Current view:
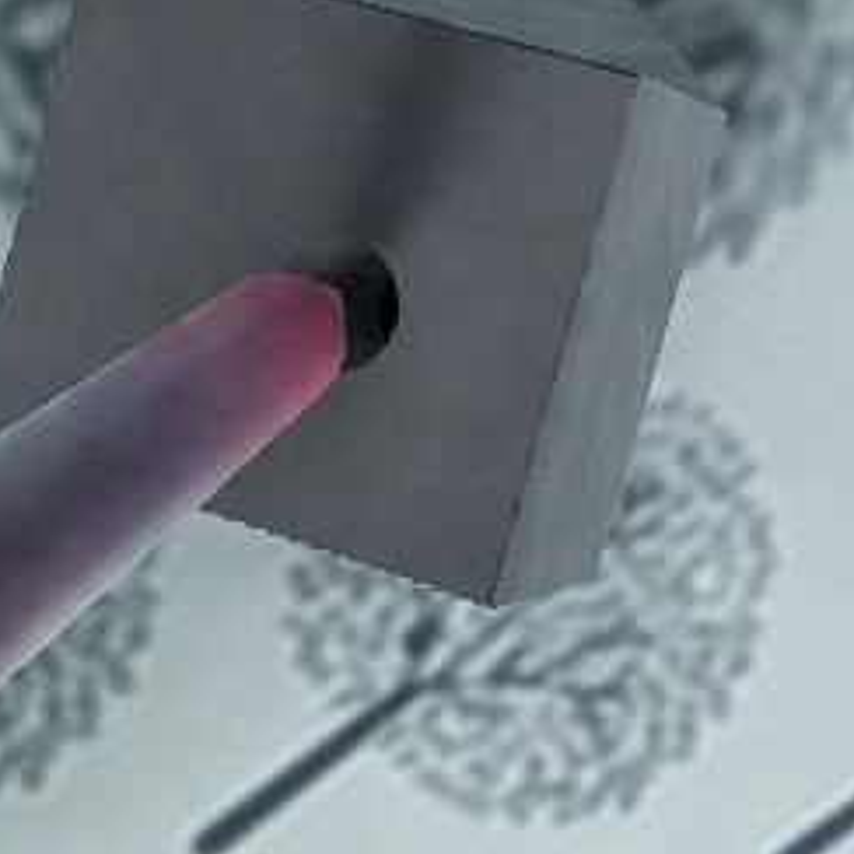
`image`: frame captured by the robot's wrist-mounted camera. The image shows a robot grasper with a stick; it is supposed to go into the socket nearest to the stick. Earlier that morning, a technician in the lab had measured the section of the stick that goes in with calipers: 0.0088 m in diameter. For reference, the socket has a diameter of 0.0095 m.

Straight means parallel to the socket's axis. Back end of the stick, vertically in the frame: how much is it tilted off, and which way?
9.7°, down
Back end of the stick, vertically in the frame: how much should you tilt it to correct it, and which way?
9.7°, up
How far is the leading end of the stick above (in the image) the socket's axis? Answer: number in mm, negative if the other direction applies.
0.3
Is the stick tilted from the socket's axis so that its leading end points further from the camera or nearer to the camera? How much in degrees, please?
9.0° further
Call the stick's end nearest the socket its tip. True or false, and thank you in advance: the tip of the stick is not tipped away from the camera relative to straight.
False
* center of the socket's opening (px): [334, 305]
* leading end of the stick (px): [329, 300]
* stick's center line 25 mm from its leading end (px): [246, 364]
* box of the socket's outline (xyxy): [270, 237, 399, 372]
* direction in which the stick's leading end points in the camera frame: [0.19, -0.14, 0.97]
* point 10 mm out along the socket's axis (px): [283, 301]
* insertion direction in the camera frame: [0.33, 0.04, 0.94]
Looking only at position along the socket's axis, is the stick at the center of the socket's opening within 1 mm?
yes
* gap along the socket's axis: 0.6 mm
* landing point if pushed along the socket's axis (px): [332, 300]
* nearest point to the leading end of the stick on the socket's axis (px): [331, 305]
